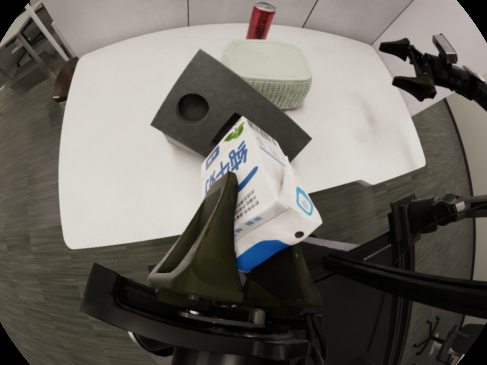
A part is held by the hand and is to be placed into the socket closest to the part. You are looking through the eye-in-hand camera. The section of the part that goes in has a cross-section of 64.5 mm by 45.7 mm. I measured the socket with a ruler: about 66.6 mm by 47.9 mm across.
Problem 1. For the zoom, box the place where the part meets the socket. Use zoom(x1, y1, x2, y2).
zoom(120, 30, 360, 270)
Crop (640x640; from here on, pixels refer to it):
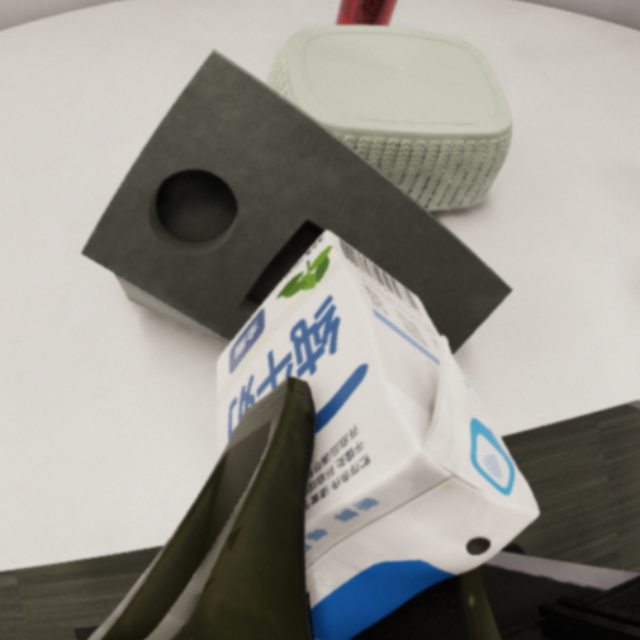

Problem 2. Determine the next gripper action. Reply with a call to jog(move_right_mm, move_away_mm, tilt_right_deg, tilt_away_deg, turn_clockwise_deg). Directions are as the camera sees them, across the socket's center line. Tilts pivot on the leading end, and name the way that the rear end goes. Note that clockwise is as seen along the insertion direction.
jog(-0.1, 25.9, 3, -3, -1)

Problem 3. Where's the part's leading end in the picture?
(315, 323)

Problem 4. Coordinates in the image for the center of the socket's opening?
(303, 285)

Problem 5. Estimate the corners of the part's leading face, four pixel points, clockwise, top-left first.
(326, 225), (414, 294), (306, 406), (219, 354)

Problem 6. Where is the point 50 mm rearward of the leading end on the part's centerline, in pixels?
(331, 407)

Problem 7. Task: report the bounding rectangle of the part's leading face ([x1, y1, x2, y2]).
[219, 225, 414, 406]

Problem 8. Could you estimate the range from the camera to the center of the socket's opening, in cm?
29.6 cm

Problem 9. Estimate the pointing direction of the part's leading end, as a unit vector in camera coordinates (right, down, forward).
[-0.12, -0.61, 0.78]

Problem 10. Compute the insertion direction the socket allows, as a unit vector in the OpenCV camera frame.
[-0.15, -0.56, 0.81]

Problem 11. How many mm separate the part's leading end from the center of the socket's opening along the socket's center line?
104.4 mm

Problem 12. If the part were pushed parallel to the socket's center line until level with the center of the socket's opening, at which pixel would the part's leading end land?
(291, 244)
